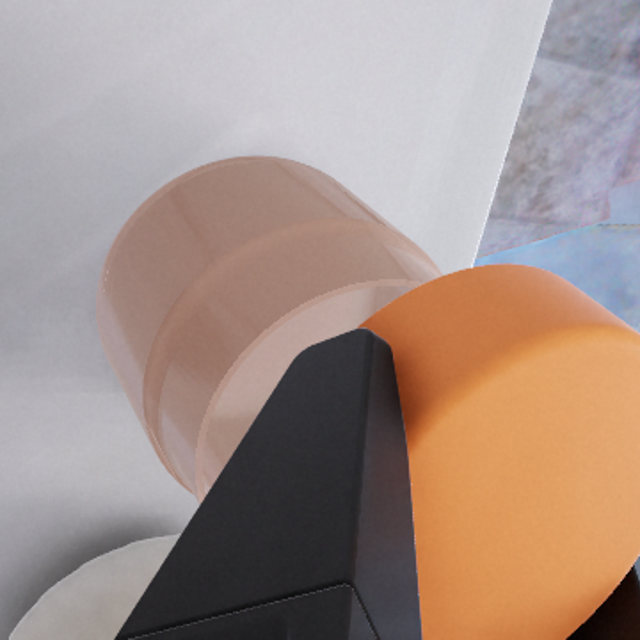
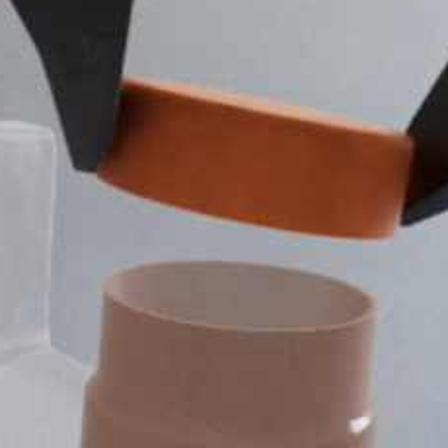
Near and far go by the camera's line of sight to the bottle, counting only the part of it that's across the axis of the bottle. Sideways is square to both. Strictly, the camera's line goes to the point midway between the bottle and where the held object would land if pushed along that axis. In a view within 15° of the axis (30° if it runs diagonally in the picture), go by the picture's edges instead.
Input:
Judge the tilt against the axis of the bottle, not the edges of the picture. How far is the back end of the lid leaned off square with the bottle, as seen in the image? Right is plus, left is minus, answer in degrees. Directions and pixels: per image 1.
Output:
2°
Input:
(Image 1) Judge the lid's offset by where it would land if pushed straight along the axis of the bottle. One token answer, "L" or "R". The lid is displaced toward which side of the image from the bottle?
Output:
R
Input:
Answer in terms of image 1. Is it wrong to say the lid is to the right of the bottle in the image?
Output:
No
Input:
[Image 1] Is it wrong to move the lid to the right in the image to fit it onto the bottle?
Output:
Yes
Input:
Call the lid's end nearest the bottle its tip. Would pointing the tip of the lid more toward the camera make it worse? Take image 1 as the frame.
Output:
Yes
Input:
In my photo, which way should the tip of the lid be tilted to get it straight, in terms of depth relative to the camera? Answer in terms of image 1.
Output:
Away from the camera
